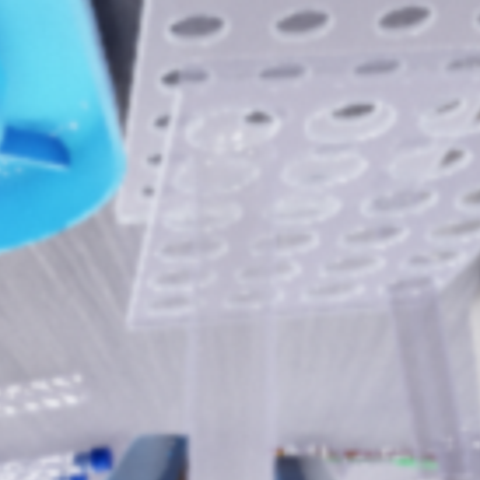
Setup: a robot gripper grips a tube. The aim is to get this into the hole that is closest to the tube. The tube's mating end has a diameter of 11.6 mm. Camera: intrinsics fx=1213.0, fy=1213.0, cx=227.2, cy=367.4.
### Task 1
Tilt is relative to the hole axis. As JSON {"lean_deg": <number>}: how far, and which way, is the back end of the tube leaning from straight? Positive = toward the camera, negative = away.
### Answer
{"lean_deg": 16}
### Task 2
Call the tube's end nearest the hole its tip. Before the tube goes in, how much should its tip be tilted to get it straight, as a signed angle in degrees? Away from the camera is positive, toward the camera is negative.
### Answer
-16°
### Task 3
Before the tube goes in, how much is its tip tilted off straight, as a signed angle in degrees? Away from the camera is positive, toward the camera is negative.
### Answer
+16°
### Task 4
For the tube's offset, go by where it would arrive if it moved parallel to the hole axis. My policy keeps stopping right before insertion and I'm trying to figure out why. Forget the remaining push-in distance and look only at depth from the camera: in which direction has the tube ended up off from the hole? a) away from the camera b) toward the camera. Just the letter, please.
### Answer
b
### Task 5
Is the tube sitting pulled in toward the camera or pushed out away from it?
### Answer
Pulled in toward the camera, 6.0 mm.
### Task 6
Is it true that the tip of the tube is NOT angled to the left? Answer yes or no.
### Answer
yes
